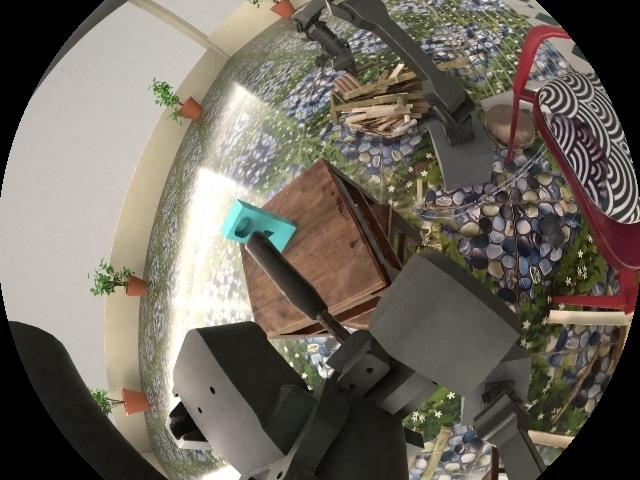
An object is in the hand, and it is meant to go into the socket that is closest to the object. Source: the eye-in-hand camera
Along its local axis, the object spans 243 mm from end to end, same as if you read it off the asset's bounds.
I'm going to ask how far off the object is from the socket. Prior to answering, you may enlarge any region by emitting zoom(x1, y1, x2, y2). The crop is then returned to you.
zoom(190, 200, 310, 320)
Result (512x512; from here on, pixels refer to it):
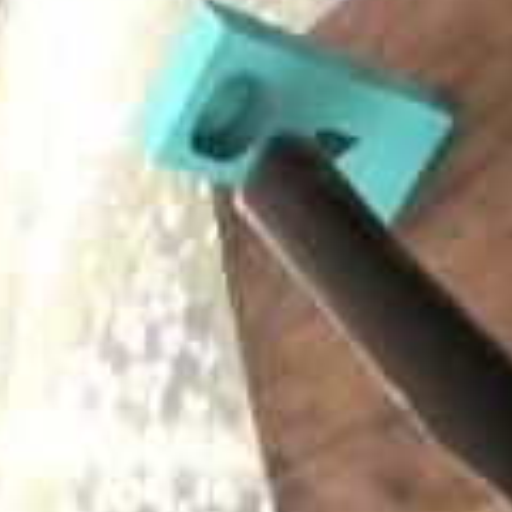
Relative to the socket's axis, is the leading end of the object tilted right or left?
Left
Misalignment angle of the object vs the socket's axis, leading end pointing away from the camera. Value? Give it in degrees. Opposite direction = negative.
-1
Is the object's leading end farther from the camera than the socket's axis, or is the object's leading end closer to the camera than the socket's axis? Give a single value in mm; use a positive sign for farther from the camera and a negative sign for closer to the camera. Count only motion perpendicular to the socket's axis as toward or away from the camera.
5.9
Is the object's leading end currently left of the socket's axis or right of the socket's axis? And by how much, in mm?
Right, 0.1 mm
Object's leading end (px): (274, 171)
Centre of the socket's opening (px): (233, 117)
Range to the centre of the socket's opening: 29.0 cm
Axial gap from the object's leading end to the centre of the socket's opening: 23.9 mm
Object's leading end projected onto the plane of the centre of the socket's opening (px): (243, 129)
